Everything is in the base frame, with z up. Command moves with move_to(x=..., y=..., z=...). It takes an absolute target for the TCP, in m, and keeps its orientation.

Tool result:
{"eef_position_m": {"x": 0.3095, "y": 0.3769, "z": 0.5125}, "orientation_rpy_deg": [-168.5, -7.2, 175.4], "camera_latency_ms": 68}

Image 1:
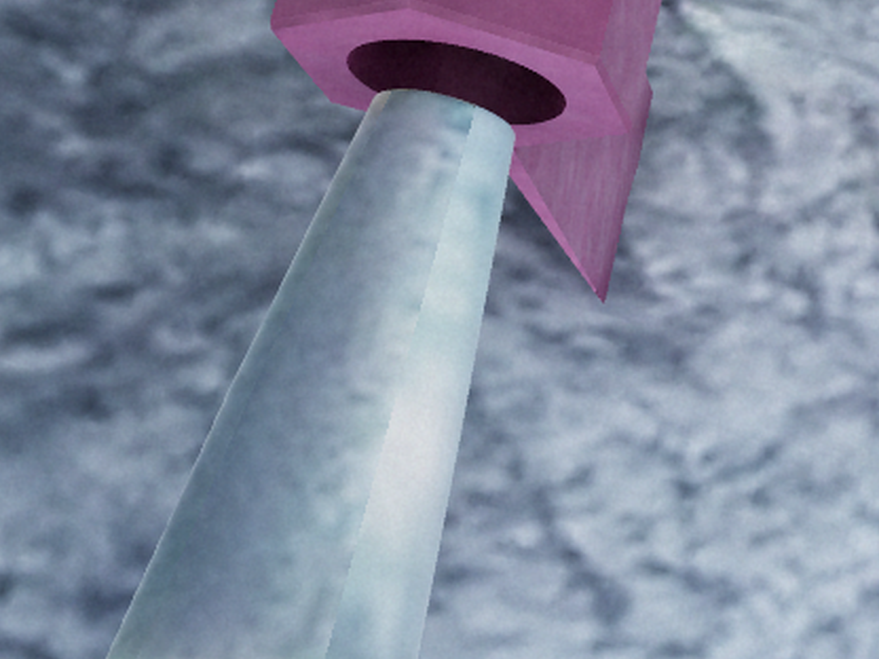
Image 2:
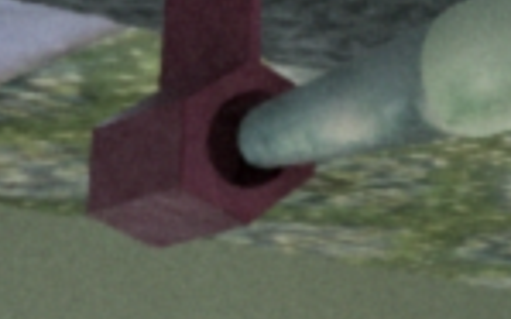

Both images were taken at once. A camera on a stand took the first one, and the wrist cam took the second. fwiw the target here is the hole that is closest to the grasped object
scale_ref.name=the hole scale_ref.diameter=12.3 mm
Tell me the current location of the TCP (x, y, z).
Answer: {"x": 0.3095, "y": 0.3769, "z": 0.5125}
